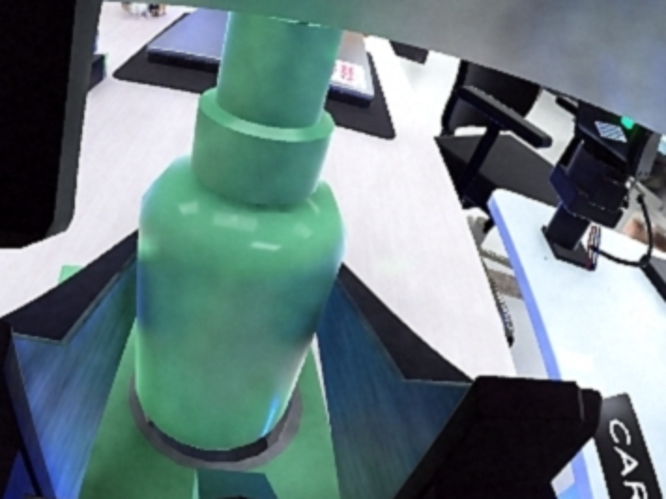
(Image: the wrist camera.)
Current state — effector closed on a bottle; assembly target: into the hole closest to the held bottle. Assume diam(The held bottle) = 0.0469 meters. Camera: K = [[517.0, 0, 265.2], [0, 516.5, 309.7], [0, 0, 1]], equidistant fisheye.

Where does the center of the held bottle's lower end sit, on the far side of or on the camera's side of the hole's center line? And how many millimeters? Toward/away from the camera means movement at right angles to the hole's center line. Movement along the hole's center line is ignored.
Far side, 0.6 mm

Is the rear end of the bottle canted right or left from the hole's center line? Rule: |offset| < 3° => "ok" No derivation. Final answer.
ok
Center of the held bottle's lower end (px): [211, 387]
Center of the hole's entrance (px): [216, 395]
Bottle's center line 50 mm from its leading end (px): [235, 264]
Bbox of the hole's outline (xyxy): [140, 337, 291, 462]
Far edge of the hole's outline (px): [228, 339]
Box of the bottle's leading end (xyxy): [138, 332, 284, 451]
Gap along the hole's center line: 2.5 mm
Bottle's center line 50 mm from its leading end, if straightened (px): [236, 265]
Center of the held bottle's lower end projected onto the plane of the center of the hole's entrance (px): [210, 392]
